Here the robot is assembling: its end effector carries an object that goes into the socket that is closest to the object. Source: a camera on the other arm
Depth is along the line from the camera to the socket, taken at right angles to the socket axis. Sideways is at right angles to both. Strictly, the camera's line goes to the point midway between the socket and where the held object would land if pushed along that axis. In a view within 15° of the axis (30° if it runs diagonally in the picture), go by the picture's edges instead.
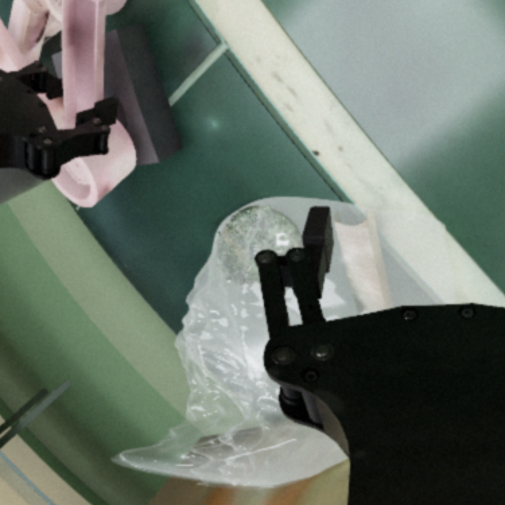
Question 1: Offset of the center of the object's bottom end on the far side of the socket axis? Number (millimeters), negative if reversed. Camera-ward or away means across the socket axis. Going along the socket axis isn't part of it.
-6
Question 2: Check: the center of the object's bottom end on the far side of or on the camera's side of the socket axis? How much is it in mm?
camera's side, 6 mm
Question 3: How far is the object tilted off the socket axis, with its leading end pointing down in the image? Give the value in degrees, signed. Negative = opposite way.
-9.1
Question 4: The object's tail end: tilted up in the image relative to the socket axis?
no
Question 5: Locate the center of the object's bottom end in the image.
[107, 141]
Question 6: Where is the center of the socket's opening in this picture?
[100, 115]
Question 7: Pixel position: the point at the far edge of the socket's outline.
[80, 124]
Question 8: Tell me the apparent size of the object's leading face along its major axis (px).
76 px
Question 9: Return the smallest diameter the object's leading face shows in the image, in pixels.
41 px
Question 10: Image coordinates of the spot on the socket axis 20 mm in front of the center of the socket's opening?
[82, 122]
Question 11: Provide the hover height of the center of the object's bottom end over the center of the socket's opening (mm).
8 mm
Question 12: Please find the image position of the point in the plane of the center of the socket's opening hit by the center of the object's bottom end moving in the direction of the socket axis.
[114, 138]
